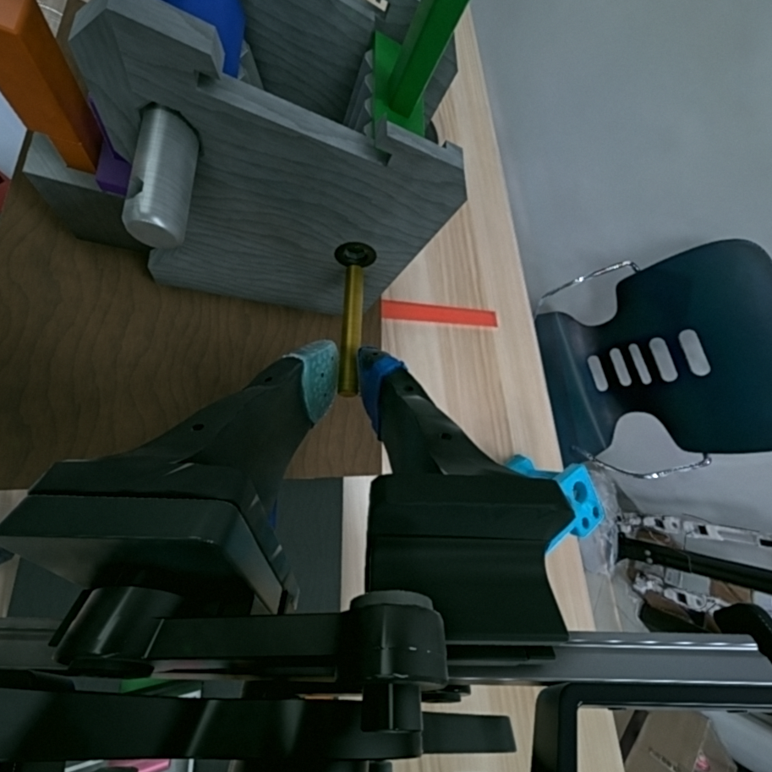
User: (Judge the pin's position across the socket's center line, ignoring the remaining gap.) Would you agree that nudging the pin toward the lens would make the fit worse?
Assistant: No

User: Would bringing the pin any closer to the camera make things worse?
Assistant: No

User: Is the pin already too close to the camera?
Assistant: No

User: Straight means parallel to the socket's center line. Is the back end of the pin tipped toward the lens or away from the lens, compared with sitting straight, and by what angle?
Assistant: Toward the lens, 10°

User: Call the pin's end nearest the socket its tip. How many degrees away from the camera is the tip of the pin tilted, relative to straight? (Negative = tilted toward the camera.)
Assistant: 10°
